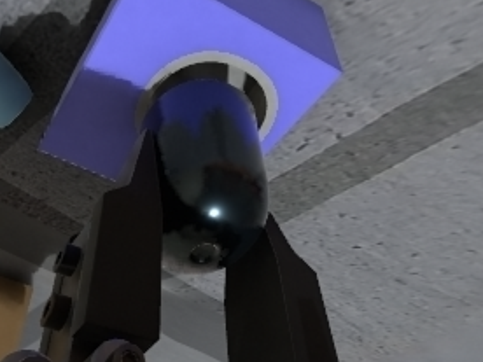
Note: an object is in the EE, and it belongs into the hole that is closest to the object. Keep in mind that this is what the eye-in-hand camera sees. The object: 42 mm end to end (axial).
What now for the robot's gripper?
Tilt the object's tail end 5.7° left, pivoting on its leading end. Shift the object 2 mm right and 1 mm away from the camera. Then slide it straight in.
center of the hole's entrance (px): (205, 116)
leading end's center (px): (196, 129)
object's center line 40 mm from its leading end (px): (203, 247)
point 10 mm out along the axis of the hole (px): (203, 138)
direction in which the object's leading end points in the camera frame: [-0.08, -0.61, 0.79]
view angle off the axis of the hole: 39.9°
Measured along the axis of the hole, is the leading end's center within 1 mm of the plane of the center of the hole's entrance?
no
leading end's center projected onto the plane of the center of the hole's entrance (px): (198, 112)
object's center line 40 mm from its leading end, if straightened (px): (186, 246)
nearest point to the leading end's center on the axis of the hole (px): (204, 133)
